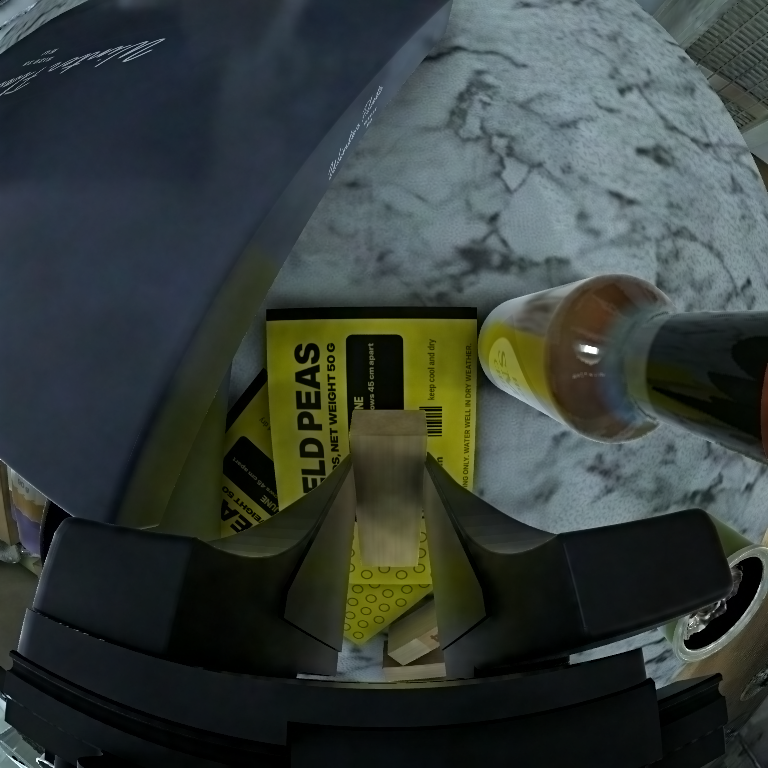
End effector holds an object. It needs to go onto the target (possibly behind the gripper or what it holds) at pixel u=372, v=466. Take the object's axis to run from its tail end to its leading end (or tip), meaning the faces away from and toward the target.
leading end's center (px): [389, 486]
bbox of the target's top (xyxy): [265, 316, 477, 582]
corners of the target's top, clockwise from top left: [265, 320], [477, 316], [465, 582], [287, 580]
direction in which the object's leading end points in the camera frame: [0.02, -0.50, 0.87]
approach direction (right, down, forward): [0.03, -0.13, 0.99]
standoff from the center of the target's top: 39.1 mm
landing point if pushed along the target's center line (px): [391, 456]
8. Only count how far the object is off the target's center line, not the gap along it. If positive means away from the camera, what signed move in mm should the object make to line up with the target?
+6.5 mm
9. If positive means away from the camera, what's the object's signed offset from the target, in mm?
-6.5 mm
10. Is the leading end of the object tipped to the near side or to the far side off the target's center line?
near side
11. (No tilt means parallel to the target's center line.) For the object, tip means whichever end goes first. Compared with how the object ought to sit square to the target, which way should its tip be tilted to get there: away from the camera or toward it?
Away from the camera
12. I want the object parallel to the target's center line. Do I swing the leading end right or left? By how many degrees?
3° right
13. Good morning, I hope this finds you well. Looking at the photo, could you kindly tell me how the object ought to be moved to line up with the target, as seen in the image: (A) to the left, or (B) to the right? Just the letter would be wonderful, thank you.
A
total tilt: 22°
